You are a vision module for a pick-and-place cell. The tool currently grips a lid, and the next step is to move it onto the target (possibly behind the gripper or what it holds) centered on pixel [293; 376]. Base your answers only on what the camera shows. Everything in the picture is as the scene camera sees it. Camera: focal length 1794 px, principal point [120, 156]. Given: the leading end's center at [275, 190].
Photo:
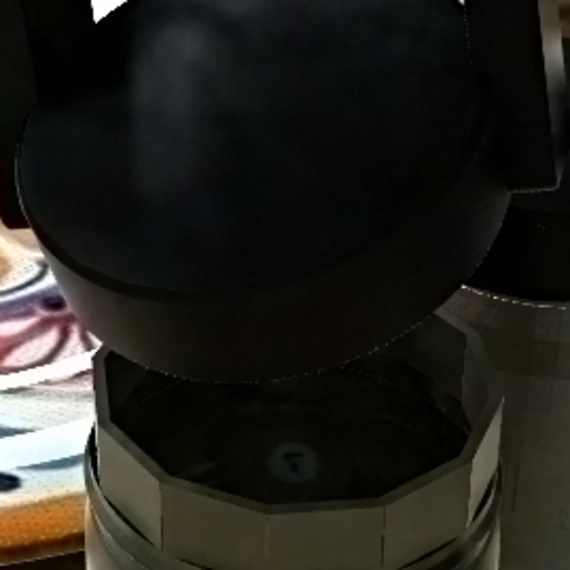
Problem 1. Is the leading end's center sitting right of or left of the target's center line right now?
left
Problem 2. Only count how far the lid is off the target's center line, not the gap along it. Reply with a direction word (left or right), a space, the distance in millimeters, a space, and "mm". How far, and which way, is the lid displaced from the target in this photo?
left 2.3 mm
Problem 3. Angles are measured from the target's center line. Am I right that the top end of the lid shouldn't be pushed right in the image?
No
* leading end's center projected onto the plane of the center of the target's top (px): [273, 334]
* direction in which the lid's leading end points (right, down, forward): [0.30, 0.67, 0.68]
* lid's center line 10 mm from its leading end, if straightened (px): [276, 109]
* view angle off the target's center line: 53°
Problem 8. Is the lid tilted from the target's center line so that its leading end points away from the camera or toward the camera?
away
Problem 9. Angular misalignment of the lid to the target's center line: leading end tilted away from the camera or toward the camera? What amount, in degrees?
16° away
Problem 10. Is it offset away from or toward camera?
Away
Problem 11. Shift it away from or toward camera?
Toward
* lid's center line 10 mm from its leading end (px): [252, 127]
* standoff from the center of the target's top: 19.1 mm
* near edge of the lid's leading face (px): [288, 380]
